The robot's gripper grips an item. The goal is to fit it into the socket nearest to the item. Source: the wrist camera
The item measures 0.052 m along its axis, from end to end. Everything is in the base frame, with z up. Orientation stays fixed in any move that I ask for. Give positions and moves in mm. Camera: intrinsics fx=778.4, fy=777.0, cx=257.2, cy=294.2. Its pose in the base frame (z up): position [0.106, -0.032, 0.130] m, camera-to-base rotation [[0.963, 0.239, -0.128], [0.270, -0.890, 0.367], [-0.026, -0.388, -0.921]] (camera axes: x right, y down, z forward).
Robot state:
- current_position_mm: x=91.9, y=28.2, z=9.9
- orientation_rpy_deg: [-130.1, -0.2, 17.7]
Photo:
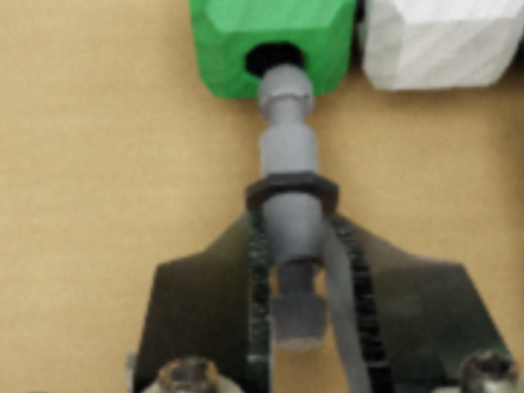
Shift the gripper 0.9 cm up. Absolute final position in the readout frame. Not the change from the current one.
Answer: x=91.9, y=28.2, z=18.9
